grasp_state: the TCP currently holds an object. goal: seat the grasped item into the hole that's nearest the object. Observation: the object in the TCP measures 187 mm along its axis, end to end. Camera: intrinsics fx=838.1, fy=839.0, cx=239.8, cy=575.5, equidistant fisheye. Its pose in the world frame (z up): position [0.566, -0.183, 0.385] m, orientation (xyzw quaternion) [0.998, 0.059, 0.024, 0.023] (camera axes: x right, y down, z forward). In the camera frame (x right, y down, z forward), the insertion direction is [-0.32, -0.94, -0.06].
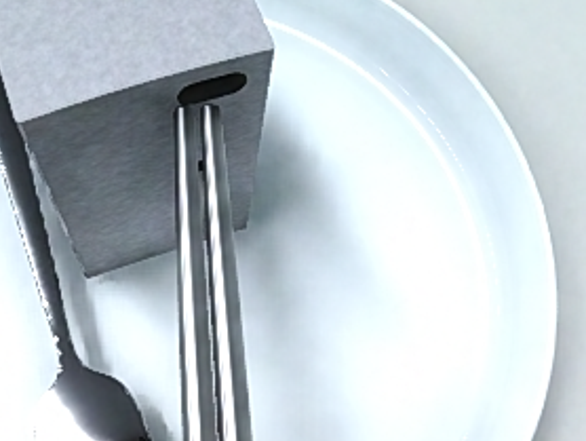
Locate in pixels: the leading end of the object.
[197, 107]
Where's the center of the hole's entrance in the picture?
[212, 88]
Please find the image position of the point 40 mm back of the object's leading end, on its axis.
[212, 353]
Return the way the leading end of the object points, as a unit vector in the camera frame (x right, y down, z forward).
[-0.06, -1.00, -0.06]
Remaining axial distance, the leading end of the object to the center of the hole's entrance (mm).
1.7 mm
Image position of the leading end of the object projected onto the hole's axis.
[215, 97]
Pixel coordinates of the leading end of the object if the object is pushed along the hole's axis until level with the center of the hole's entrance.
[193, 99]
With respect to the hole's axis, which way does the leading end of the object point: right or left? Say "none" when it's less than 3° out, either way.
right
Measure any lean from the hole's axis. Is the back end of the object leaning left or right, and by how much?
Left, 15°
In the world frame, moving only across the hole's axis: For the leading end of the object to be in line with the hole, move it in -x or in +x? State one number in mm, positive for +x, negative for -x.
2.7
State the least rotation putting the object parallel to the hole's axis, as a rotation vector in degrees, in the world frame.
[-1, 0, 15]
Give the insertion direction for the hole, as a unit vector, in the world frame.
[-0.43, 0.90, 0.00]
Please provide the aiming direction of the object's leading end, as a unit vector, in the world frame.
[-0.18, 0.98, 0.01]
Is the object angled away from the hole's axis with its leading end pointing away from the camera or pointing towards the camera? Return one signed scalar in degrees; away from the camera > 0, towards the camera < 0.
2
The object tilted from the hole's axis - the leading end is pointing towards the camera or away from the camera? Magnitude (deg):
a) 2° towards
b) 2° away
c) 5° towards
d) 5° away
b
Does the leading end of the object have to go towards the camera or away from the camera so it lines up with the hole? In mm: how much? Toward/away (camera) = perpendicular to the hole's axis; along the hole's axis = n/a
towards, 1.1 mm
